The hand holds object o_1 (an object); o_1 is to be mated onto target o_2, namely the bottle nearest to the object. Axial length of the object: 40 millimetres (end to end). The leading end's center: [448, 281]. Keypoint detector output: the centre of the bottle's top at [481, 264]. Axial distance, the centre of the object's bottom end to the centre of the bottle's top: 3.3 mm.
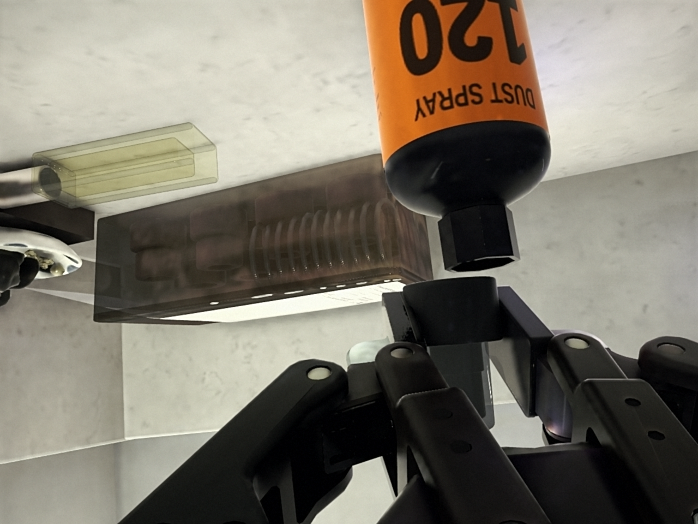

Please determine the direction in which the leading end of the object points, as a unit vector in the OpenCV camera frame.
[-0.08, -0.99, 0.13]

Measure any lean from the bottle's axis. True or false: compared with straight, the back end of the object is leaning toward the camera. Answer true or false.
false

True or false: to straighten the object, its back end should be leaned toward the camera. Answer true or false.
true

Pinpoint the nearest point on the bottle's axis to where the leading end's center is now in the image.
[483, 276]

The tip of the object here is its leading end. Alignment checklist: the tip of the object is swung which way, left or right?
right

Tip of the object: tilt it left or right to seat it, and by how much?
Left by 2.5°

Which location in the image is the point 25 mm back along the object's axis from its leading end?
[458, 372]

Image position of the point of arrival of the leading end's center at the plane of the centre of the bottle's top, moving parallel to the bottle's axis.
[446, 270]

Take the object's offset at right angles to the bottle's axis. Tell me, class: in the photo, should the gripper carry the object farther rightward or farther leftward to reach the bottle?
It should carry it farther rightward.

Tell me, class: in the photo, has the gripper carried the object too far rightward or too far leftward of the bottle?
It has carried it too far leftward.

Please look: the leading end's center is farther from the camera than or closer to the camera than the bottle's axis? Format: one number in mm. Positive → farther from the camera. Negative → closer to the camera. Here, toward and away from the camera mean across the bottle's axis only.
0
